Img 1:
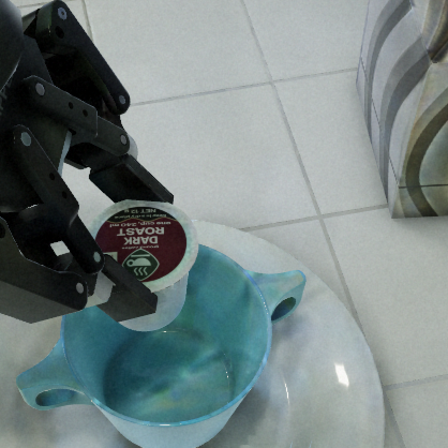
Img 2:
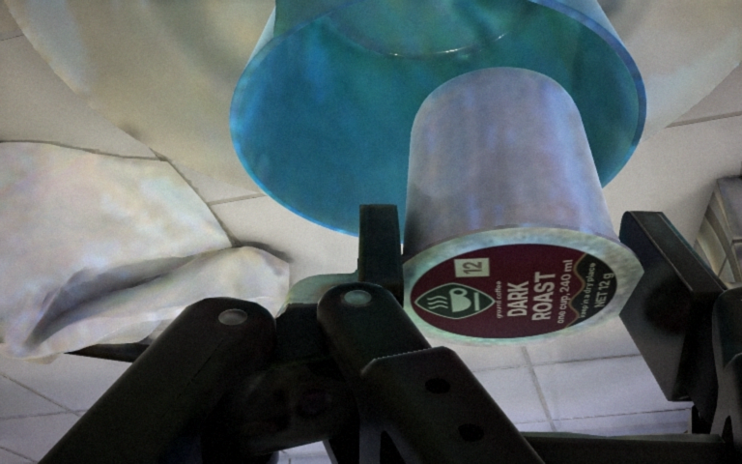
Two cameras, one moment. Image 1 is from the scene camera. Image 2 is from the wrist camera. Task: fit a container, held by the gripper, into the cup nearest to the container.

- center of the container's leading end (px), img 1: (145, 300)
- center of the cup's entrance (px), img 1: (165, 326)
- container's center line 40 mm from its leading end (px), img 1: (140, 251)
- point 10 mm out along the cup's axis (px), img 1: (164, 315)
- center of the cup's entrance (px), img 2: (434, 142)
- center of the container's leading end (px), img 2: (493, 116)
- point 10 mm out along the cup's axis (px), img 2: (435, 176)
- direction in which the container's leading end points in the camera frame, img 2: [0.00, -0.85, 0.53]
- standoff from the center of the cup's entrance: 0.8 mm
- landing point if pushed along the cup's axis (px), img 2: (492, 114)
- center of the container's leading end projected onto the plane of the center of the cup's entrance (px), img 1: (145, 300)
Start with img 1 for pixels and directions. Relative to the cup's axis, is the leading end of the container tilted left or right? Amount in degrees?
right, 1°
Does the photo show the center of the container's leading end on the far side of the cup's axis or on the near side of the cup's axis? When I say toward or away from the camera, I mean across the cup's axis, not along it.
far side
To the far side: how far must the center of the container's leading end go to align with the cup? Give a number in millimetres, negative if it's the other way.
-14.4
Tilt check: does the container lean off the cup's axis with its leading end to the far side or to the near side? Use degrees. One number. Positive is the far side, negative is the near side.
-1
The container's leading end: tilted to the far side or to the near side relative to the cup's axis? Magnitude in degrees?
near side, 1°
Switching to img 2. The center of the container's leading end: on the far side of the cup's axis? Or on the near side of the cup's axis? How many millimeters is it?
near side, 9.1 mm
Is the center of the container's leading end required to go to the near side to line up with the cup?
no
